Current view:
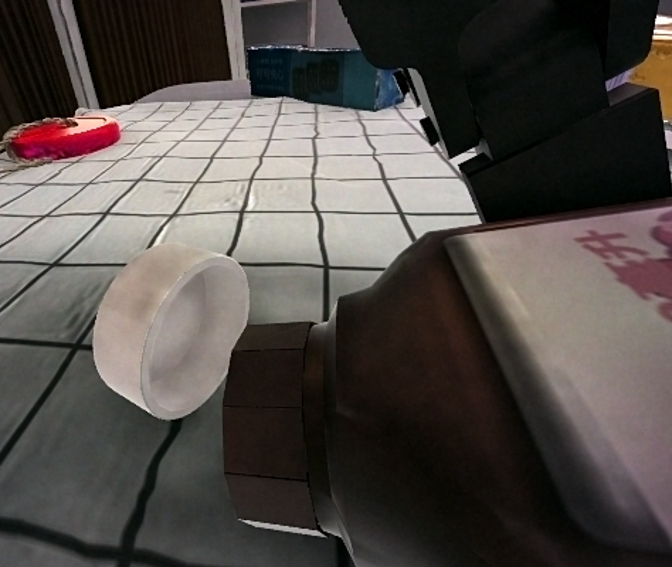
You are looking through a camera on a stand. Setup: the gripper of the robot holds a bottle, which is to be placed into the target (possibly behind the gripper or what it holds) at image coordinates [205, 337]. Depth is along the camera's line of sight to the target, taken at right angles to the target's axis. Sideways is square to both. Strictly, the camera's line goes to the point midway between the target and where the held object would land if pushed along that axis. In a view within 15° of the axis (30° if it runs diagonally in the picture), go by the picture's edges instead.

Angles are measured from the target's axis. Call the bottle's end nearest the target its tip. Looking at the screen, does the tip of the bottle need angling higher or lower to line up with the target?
Higher
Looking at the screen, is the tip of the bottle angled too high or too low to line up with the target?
Too low
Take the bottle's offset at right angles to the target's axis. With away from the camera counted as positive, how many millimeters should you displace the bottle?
6 mm
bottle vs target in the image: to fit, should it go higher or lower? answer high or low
high
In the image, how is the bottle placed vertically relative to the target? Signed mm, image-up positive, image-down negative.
-9 mm
